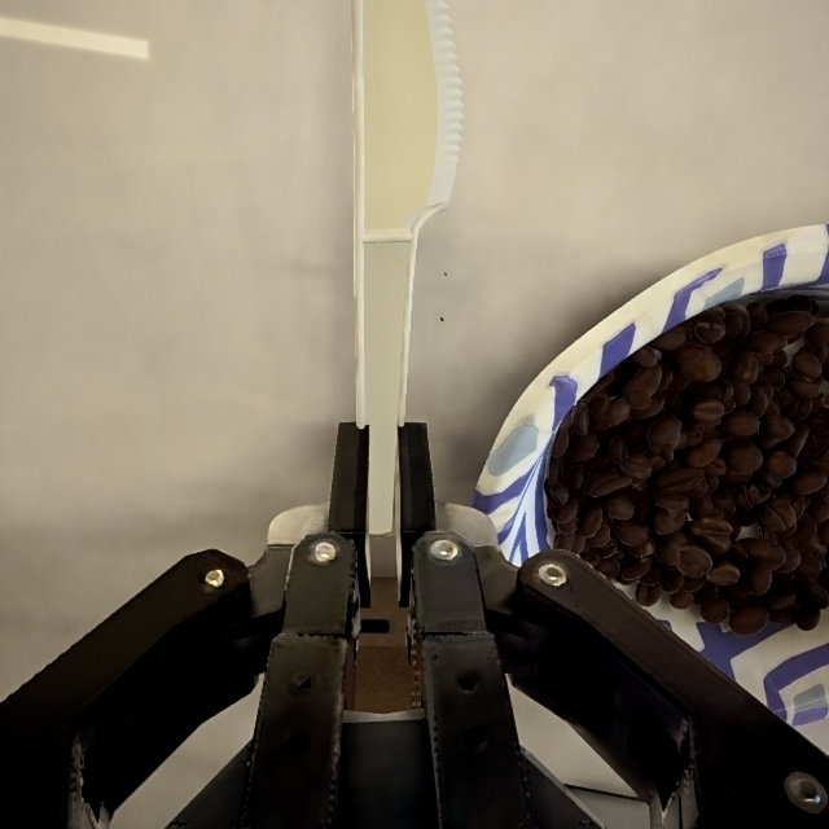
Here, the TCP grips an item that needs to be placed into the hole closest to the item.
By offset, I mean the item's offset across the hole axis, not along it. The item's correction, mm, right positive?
-2 mm
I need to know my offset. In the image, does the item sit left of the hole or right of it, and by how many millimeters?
Right of it, 2 mm
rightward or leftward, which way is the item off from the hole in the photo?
rightward
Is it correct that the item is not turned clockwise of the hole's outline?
Yes
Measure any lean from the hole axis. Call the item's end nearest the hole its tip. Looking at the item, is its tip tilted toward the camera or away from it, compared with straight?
away
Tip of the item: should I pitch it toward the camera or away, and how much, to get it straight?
Toward, 8°
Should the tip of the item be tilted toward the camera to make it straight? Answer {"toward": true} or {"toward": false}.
{"toward": true}
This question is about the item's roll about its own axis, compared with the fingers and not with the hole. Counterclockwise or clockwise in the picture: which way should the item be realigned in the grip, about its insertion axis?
clockwise
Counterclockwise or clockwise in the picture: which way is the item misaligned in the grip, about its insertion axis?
counterclockwise
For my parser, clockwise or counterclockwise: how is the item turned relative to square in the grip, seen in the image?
counterclockwise
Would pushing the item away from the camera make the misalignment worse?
No
